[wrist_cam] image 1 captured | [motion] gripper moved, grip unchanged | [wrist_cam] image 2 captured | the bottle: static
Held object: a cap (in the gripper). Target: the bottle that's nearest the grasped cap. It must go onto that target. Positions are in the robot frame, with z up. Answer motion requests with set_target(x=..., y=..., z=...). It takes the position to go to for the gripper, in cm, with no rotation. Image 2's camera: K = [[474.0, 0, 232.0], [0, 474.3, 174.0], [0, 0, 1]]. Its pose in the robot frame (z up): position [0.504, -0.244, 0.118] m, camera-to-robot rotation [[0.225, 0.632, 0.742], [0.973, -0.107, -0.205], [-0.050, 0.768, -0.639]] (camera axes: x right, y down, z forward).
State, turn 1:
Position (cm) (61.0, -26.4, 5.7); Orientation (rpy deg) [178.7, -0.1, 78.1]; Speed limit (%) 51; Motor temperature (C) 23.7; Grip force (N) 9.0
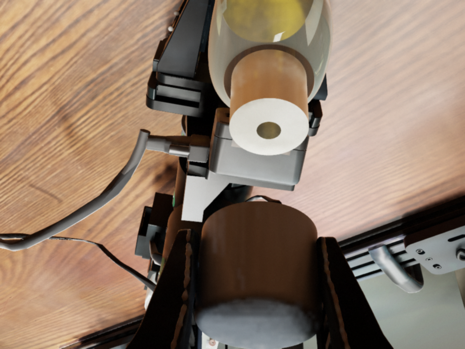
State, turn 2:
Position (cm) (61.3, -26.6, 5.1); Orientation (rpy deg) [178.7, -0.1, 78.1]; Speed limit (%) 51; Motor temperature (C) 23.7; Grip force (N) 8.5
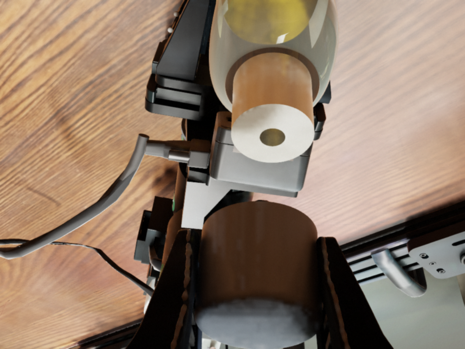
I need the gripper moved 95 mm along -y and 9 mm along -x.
set_target(x=60.4, y=-36.1, z=5.1)
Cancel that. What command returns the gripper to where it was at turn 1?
set_target(x=61.0, y=-26.4, z=5.7)
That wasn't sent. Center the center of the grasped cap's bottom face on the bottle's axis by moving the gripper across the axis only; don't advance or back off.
set_target(x=60.8, y=-26.1, z=5.1)
